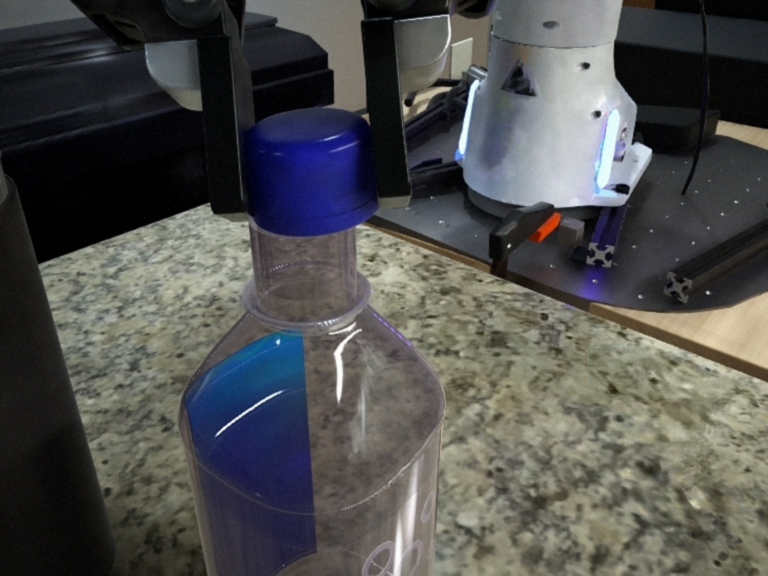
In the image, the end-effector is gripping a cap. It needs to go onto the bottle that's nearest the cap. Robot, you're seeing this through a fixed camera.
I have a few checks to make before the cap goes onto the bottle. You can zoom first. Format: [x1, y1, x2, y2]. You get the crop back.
[200, 60, 430, 290]
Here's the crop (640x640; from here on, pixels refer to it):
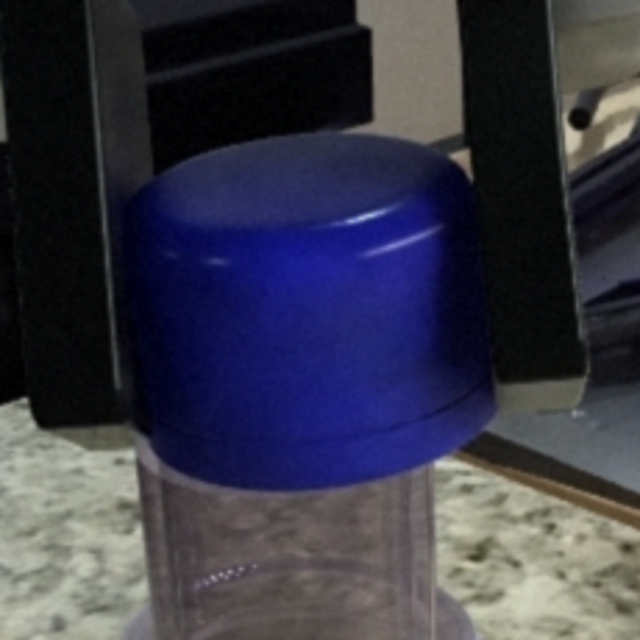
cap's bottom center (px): (325, 410)
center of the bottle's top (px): (284, 432)
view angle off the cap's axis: 66°
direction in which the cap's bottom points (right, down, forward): [0.08, 0.85, 0.52]
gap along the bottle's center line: 0.0024 m
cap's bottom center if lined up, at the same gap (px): (283, 406)
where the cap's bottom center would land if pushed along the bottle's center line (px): (327, 436)
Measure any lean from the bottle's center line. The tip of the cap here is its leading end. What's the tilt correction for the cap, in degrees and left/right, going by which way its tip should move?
5° left
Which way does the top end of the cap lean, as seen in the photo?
Left
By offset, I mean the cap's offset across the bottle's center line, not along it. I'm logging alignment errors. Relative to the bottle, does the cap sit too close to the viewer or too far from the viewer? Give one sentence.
It sits too close to the viewer.
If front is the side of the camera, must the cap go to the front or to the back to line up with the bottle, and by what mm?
To the back, 1.2 mm.
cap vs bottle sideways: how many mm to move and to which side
3.5 mm, left
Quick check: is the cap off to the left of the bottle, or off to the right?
It's off to the right.
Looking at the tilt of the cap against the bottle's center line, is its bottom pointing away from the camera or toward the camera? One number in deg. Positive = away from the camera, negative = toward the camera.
1
